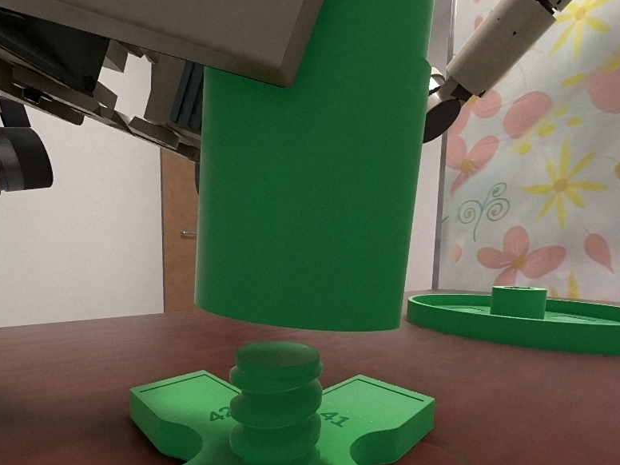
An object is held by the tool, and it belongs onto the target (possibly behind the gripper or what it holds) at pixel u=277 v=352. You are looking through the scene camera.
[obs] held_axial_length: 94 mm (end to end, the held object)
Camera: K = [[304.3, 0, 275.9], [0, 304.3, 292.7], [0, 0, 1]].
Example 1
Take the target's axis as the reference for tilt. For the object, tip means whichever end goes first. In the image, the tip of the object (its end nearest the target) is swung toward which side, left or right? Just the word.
left
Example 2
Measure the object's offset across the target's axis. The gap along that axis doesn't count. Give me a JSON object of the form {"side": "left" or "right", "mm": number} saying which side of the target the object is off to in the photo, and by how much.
{"side": "right", "mm": 5}
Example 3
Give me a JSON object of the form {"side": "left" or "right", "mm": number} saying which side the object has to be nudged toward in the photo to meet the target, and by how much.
{"side": "left", "mm": 5}
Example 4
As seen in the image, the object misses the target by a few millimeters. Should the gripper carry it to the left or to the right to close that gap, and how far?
To the left, 5 mm
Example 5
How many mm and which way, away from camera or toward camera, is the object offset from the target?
14 mm toward the camera.
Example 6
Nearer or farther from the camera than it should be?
nearer
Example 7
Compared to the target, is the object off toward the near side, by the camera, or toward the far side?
Toward the near side, 14 mm.
